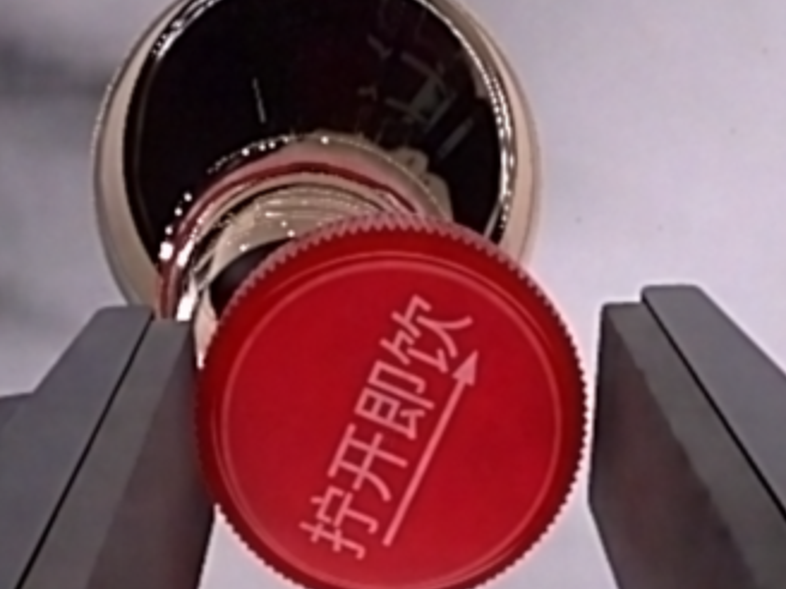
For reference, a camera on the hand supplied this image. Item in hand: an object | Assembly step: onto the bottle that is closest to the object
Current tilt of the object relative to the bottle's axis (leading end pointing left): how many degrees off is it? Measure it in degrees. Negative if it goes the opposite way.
-1
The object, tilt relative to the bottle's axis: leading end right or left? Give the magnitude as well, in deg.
1° right
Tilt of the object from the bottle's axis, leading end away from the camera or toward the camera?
away
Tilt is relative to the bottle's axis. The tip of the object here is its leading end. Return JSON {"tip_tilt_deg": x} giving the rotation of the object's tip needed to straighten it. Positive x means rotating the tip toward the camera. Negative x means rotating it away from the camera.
{"tip_tilt_deg": 10}
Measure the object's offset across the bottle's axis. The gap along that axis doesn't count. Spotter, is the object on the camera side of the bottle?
Yes
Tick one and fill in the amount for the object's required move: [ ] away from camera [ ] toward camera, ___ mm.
Away from camera, 0.8 mm
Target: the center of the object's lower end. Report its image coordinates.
[388, 395]
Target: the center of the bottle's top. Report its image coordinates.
[305, 354]
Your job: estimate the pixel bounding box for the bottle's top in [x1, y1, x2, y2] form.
[170, 219, 440, 473]
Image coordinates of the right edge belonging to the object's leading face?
[566, 396]
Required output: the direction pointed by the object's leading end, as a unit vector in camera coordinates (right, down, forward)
[0.01, -0.34, 0.94]
